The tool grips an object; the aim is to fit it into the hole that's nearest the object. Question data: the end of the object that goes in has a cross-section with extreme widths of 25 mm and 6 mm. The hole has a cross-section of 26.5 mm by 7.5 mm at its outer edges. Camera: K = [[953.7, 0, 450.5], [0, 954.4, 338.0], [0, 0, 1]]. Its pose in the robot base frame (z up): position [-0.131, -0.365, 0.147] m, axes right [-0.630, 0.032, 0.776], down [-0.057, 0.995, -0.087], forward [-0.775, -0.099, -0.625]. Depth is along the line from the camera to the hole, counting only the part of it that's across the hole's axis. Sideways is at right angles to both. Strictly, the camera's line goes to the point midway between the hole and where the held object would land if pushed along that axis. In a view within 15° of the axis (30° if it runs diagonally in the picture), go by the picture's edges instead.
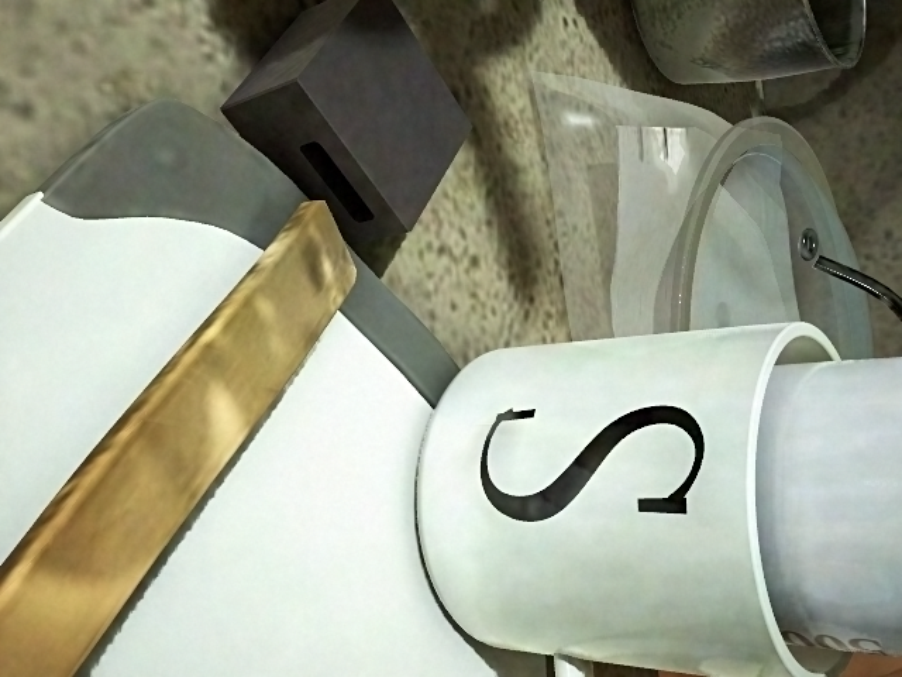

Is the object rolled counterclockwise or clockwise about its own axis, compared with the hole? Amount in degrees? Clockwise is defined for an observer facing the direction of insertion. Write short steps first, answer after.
Across its leading end, its midline runs from (316, 199) to (350, 274)
Matched to the hole, that would run from (311, 200) to (354, 272)
So it's rolled about 8° clockwise
=> clockwise, 8°
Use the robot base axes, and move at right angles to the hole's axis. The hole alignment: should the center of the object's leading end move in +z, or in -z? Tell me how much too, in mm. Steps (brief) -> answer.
Move right ≈ -6.8 mm, along [-0.68, 0.55, 0.48]
Move away from the camera ≈ -5.0 mm, along [-0.37, 0.30, -0.88]
z: -6.8 × 0.48 + -5.0 × -0.88 = 1.1 mm
=> +z, 1.1 mm
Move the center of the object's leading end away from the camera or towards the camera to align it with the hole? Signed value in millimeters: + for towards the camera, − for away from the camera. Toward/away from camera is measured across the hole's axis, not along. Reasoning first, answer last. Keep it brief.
Leading end at (333, 237), hole at (337, 183)
Gap along the axis ≈ 11.5 mm
Pushed straight in, it lands at (352, 208)
Its miss has a component of 11.9 px away from the camera
Scale that way ≈ 2.39 px/mm
Offset = 11.9 / 2.39 = 5.0 mm
=> 5.0
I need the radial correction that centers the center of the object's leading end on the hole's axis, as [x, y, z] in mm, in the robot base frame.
[6.4, -5.3, 1.1]
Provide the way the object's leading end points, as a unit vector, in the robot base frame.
[-0.75, -0.61, -0.27]
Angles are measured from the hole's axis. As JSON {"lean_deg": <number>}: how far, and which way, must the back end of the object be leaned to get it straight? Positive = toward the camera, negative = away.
{"lean_deg": -19}
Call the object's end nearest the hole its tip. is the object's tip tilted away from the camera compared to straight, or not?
yes
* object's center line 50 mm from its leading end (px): (254, 342)
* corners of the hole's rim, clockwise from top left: (297, 146), (317, 140), (376, 218), (356, 223)
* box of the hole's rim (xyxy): [297, 140, 376, 223]
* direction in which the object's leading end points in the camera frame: [0.24, -0.54, 0.81]
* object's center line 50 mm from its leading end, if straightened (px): (236, 385)
